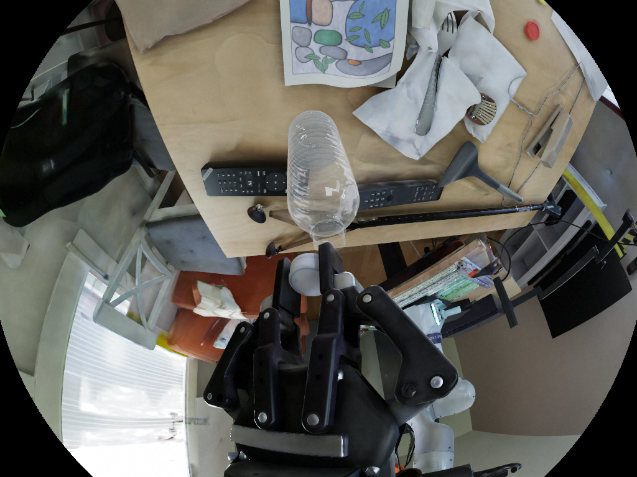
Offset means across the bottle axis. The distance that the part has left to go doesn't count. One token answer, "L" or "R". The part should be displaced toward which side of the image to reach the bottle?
R

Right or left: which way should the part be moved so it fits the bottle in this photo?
right

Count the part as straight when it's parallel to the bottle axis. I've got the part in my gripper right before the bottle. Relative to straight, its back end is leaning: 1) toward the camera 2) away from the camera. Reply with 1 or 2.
1

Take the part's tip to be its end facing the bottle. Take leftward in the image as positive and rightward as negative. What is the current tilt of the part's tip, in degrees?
-9°
